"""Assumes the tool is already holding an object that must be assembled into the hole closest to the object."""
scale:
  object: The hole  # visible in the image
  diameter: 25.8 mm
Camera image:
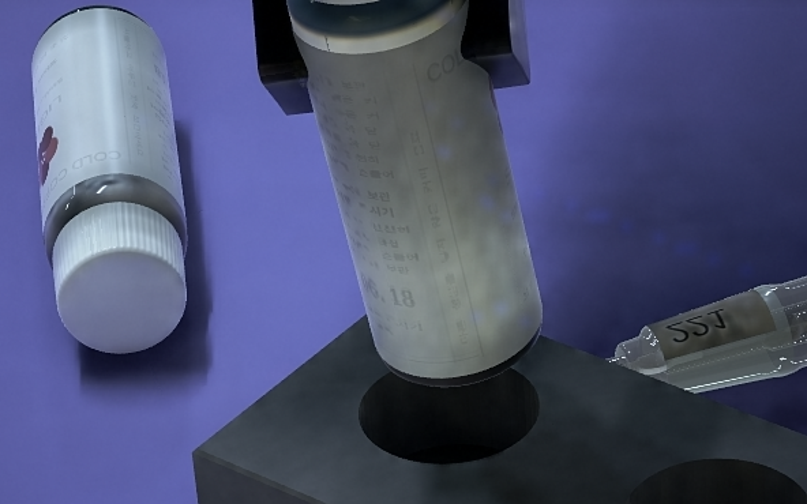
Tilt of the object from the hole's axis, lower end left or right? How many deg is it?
right, 8°
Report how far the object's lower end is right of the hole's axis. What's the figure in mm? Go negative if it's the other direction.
2
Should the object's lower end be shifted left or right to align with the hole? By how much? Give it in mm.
left, 2 mm
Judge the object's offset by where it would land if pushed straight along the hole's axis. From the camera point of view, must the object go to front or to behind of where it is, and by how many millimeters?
To behind, 2 mm
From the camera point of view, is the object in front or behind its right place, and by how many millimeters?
In front, 2 mm
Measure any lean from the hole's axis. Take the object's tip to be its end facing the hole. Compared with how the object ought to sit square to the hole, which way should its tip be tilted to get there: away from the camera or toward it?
Toward it
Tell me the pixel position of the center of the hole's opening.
[449, 409]
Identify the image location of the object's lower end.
[461, 338]
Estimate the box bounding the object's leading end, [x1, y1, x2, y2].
[380, 285, 543, 392]
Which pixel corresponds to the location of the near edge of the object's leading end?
[466, 390]
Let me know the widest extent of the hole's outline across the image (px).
181 px
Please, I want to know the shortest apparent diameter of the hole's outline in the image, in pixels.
107 px
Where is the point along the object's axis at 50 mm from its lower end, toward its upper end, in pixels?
[390, 46]
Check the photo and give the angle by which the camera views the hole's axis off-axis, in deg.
54°
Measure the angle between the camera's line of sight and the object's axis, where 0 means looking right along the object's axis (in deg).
52°
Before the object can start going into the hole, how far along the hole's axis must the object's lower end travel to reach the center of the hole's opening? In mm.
13 mm
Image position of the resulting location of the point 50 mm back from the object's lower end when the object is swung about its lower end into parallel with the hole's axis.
[440, 29]
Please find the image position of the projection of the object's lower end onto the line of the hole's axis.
[443, 332]
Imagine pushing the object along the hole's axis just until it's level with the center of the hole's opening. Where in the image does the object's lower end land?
[467, 414]
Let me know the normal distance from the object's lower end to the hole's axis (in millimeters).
3 mm
